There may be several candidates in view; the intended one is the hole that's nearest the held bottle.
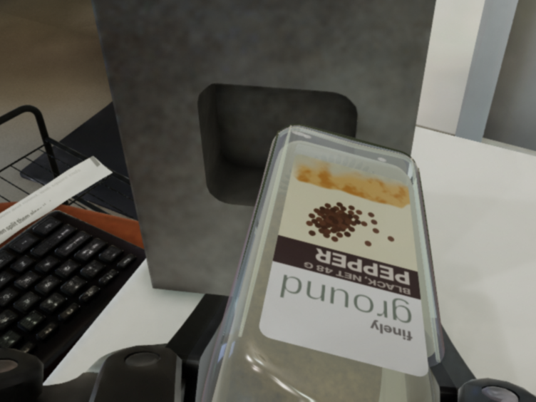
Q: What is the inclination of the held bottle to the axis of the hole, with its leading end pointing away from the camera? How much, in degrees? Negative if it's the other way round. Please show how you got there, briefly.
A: Leading end at (332, 193)
50 mm back along its center line: (321, 322)
If it were straight, that would be at (316, 340)
The difference has a component of 17.1 px toward the camera
At about 2.65 px/mm, that's 17.1 / 2.65 = 6.5 mm
Its rear end leans asin(6.5 / 50) = 7° that way, so its leading end points away from the camera
Answer: +7

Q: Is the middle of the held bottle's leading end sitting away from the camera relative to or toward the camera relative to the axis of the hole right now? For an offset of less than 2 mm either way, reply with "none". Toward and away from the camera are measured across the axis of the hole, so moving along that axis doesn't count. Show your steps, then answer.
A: Leading end at (332, 193), hole at (277, 152)
Gap along the axis ≈ 9.1 mm
Pushed straight in, it lands at (334, 173)
Its miss has a component of 10.4 px away from the camera
Scale that way ≈ 2.47 px/mm
Offset = 10.4 / 2.47 = 4.2 mm
Answer: away

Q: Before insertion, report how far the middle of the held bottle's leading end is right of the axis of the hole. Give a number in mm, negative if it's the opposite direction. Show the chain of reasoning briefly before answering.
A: Leading end at (332, 193), hole at (277, 152)
Gap along the axis ≈ 9.1 mm
Pushed straight in, it lands at (334, 173)
Its miss has a component of 60.2 px right
Scale that way ≈ 3.22 px/mm
Offset = 60.2 / 3.22 = 18.7 mm
Answer: +18.7

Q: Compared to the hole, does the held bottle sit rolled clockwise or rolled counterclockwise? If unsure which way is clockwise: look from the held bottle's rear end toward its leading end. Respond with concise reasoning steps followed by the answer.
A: Across its leading end, its midline runs from (264, 175) to (399, 211)
Matched to the hole, that would run from (263, 187) to (403, 199)
So it's rolled about 13° clockwise
Answer: clockwise

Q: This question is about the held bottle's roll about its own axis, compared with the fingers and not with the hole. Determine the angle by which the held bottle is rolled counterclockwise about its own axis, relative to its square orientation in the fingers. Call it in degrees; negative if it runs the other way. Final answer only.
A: -12
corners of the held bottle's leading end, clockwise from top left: (281, 115), (424, 154), (378, 261), (250, 228)
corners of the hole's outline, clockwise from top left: (194, 81), (360, 93), (349, 215), (208, 202)
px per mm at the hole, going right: 3.2
